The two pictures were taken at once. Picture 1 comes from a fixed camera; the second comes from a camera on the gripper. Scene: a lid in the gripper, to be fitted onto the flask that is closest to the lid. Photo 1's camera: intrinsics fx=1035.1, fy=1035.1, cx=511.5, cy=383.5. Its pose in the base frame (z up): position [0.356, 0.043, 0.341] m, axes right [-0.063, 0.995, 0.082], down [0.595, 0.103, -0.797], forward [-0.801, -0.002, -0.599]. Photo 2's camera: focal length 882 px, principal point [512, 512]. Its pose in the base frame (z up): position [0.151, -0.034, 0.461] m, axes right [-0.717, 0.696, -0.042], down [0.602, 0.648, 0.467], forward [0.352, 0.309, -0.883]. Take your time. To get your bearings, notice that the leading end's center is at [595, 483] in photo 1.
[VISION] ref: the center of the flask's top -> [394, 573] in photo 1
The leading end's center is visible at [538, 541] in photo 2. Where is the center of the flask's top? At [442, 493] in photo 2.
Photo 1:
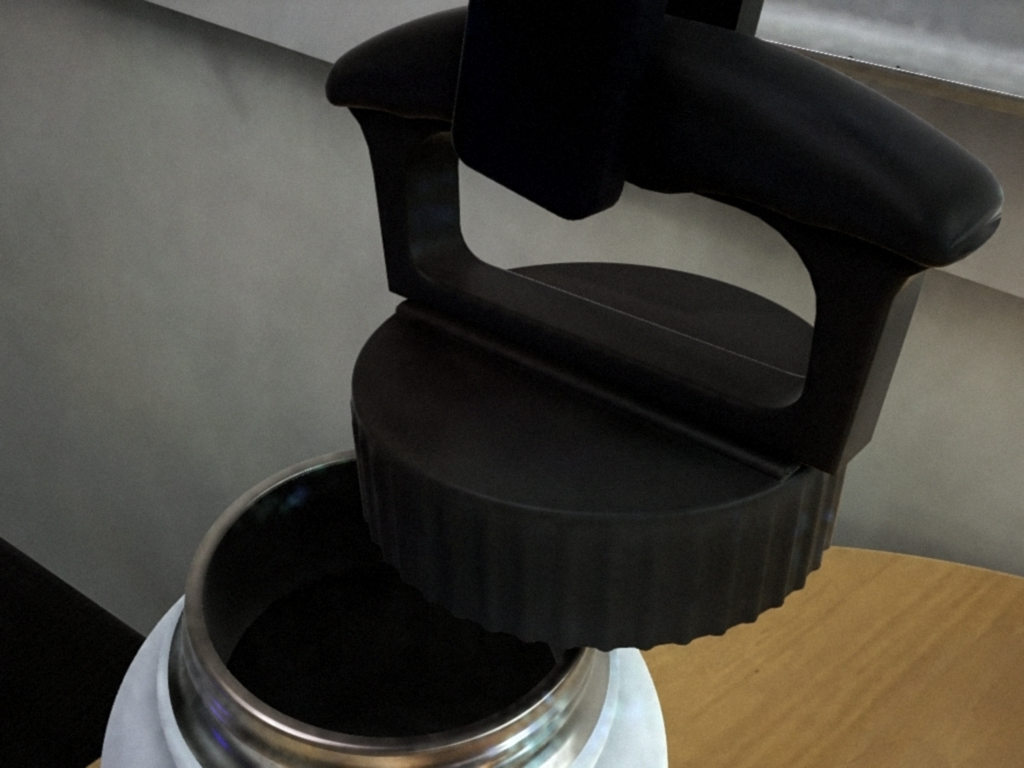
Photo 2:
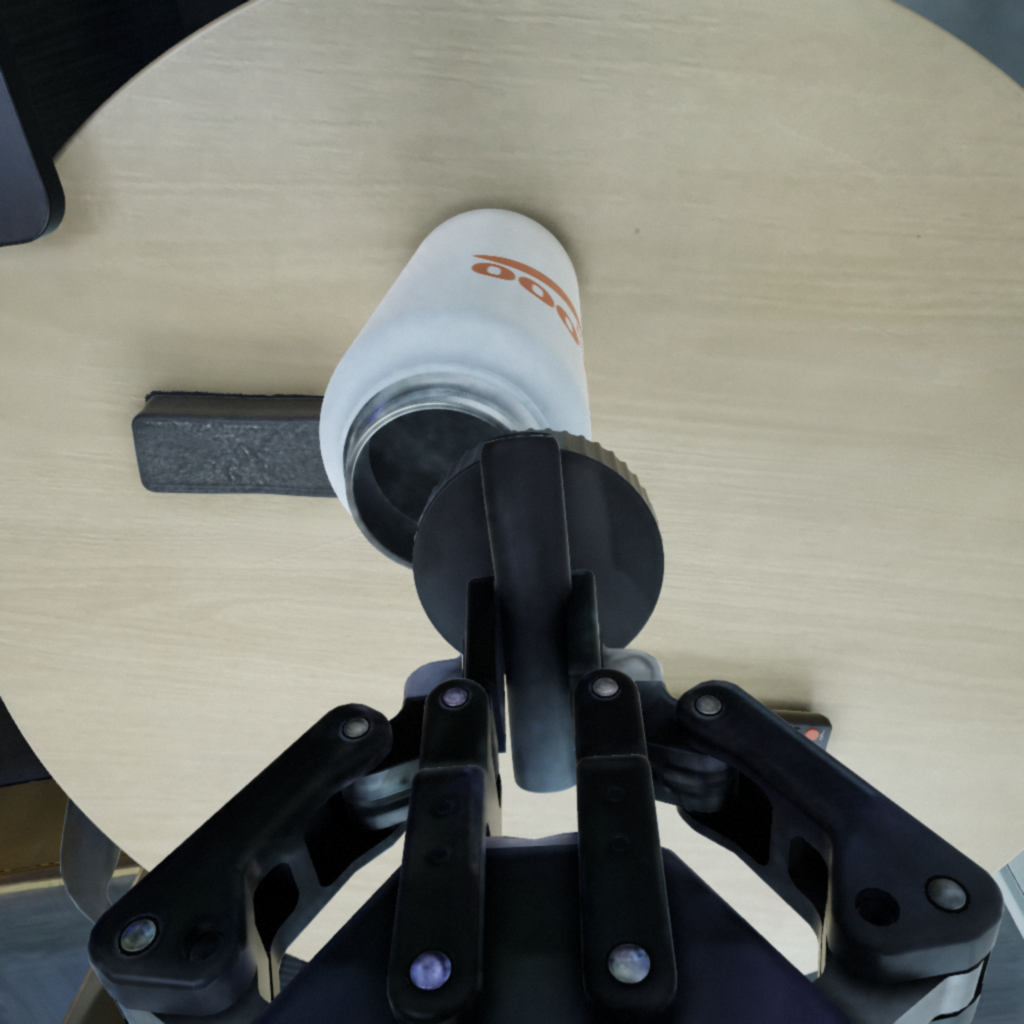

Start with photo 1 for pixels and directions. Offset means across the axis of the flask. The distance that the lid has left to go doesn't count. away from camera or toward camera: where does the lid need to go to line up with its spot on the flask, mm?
toward camera, 13 mm
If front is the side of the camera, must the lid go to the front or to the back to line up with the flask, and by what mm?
To the front, 13 mm.
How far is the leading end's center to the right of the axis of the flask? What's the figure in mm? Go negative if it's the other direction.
28
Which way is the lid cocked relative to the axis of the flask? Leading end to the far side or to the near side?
Near side
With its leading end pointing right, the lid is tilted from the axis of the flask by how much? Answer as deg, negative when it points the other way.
5.5
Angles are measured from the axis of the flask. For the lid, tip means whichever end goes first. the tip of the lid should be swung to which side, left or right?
left
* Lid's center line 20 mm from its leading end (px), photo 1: [600, 365]
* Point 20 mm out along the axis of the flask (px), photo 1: [396, 467]
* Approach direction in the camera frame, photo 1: [-0.08, 0.80, 0.60]
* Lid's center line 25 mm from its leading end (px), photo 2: [537, 576]
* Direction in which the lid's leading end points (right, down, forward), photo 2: [0.04, -0.34, 0.94]
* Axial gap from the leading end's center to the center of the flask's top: 9 mm
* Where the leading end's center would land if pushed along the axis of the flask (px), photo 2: [539, 526]
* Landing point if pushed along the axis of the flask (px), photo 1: [587, 526]
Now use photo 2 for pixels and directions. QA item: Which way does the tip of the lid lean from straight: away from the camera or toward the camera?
The tip leans 7.7° away from the camera.
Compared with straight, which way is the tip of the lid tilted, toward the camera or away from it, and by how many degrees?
Away from the camera, 7.7°
